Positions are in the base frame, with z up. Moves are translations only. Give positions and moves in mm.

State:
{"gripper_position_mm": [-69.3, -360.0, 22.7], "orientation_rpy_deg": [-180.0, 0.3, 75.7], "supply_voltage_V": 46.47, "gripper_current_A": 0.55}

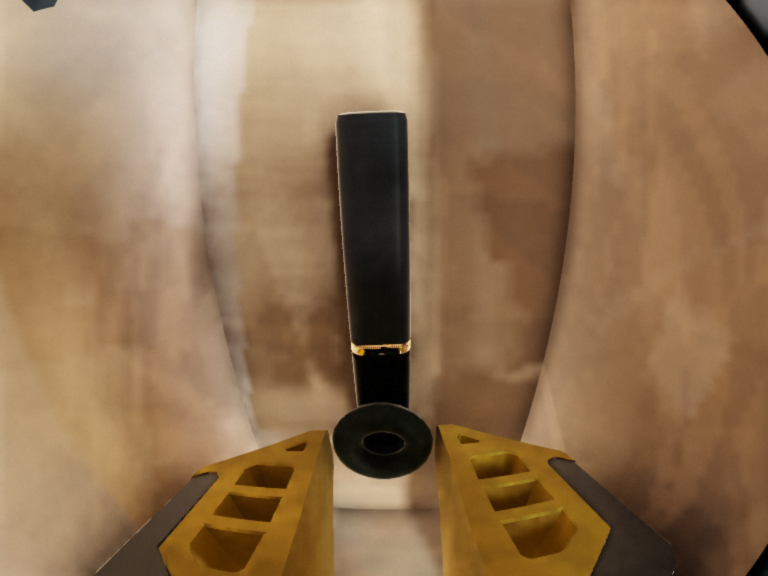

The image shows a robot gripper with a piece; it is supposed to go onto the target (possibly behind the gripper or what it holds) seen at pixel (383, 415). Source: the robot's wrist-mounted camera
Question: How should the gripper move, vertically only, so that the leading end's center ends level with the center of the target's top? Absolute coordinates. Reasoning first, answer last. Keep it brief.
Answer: Now at [-69.3, -360.0, 22.7]
Move by [0.0, 0.0, -4.6]
x: -69.3 + 0.0 = -69.3
y: -360.0 + 0.0 = -360.0
z: 22.7 - 4.6 = 18.1
=> [-69.3, -360.0, 18.1]
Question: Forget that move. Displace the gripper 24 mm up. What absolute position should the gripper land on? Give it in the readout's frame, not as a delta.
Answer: [-69.3, -360.0, 46.7]
